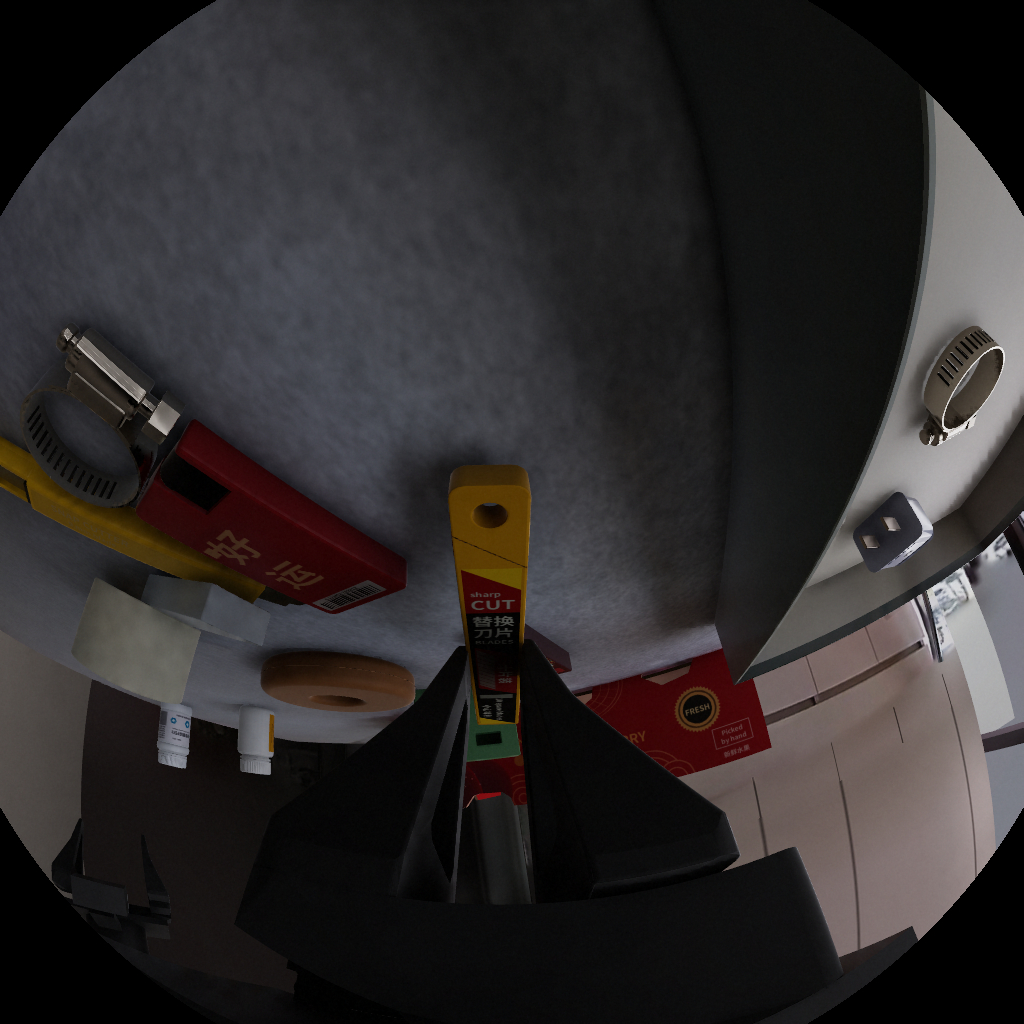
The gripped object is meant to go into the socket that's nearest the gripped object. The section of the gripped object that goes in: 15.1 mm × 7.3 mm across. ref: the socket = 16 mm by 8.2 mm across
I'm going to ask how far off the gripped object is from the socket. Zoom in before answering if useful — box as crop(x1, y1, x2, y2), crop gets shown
crop(440, 650, 590, 800)
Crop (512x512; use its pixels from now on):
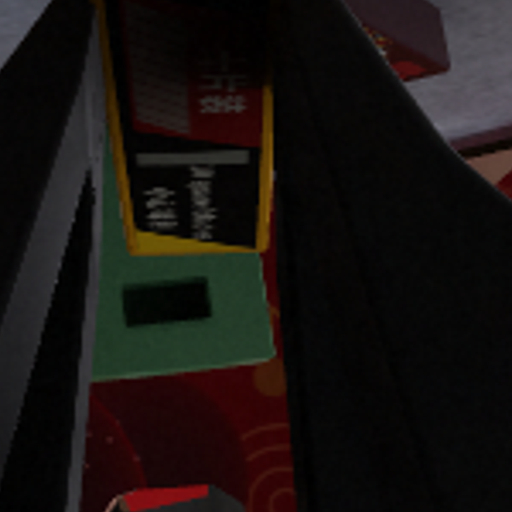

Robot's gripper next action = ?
Tilt the gripped object's rear end 3.9° right and 15.0° down in the image, pivoting on its leading end. Turn it 6.1° counterclockwise, as seen from its rear end. Move the gripped object 1 mm up in the image. Then guide it straight in.
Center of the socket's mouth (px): (166, 301)
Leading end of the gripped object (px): (196, 226)
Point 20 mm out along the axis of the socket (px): (170, 292)
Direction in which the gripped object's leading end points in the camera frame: [-0.01, 0.79, 0.62]

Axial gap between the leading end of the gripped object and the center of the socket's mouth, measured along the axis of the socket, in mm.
Hard to tell from nearly end-on: probably 96 to 124 mm. A look from the side would help.
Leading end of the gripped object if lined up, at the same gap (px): (196, 220)
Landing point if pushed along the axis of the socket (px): (166, 305)
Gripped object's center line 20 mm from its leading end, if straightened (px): (207, 198)
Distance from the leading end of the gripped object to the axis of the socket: 1 mm
